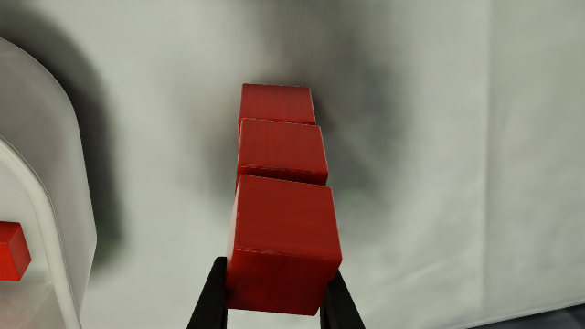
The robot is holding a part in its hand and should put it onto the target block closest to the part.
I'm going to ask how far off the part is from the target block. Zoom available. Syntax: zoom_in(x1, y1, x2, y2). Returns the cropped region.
zoom_in(190, 139, 380, 329)
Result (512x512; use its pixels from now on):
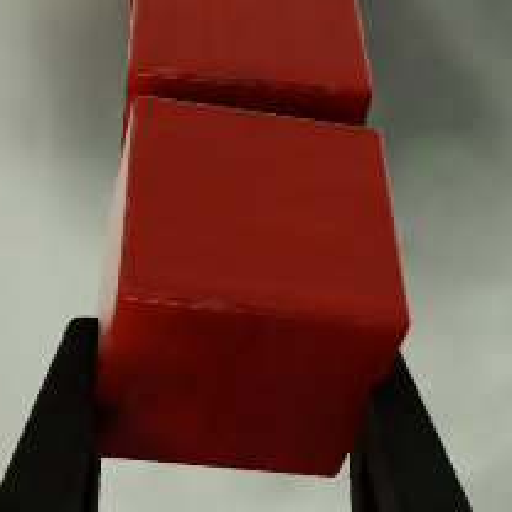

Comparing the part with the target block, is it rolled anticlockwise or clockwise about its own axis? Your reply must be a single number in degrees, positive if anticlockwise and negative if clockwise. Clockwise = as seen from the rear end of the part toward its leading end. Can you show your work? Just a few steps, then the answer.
Across its leading end, its midline runs from (116, 179) to (350, 209)
Matched to the target block, that would run from (116, 185) to (352, 203)
So it's rolled about 4° clockwise
=> -4

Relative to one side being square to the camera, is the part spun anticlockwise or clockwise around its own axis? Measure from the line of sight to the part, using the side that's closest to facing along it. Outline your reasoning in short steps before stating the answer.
Across its leading end, its midline runs from (116, 179) to (350, 209)
Square to the camera, that would run from (116, 196) to (354, 192)
So it's rolled about 12° clockwise
=> clockwise

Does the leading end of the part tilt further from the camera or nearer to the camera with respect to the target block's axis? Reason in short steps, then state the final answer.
Leading end at (235, 194)
30 mm back along its center line: (238, 389)
If it were straight, that would be at (241, 378)
The difference has a component of 10.9 px further from the camera
At about 5.66 px/mm, that's 10.9 / 5.66 = 1.9 mm
Its rear end leans asin(1.9 / 30) = 4° that way, so its leading end points nearer to the camera
=> nearer

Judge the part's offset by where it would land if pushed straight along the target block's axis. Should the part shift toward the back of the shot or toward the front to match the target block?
Toward the front

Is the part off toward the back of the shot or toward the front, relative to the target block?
Toward the back

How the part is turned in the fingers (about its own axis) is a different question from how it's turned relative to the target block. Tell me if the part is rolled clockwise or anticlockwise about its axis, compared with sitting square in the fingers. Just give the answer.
clockwise
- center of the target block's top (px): (237, 172)
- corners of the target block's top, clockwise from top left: (126, 67), (377, 90), (332, 263), (110, 247)
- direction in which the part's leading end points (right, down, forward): [-0.04, -0.65, 0.76]
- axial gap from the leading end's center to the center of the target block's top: 2.6 mm
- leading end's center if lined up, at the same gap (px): (237, 185)
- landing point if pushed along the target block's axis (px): (235, 181)
